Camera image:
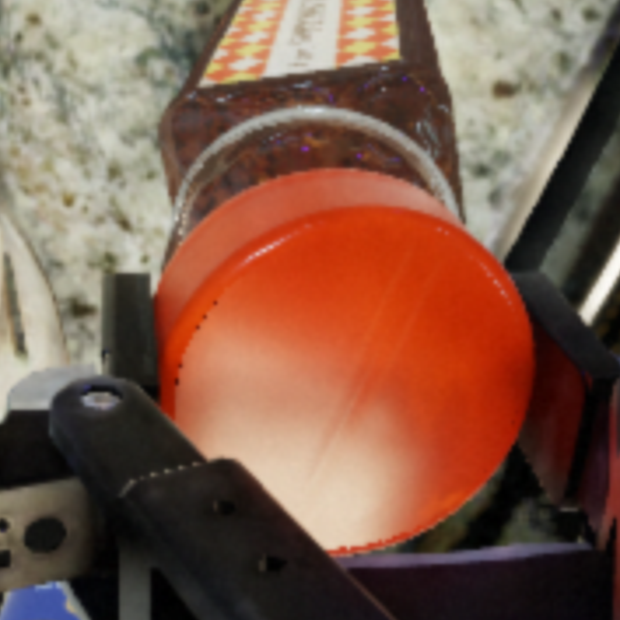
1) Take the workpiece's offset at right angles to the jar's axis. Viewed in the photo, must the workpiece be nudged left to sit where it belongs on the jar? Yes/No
Yes
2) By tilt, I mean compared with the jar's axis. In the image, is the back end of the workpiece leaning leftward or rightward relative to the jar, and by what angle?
Rightward, 13°
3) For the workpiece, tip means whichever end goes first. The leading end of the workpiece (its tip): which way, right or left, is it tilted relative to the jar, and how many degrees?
Left, 13°
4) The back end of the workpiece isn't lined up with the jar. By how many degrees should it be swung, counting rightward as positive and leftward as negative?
-13°
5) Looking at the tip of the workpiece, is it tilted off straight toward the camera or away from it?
Away
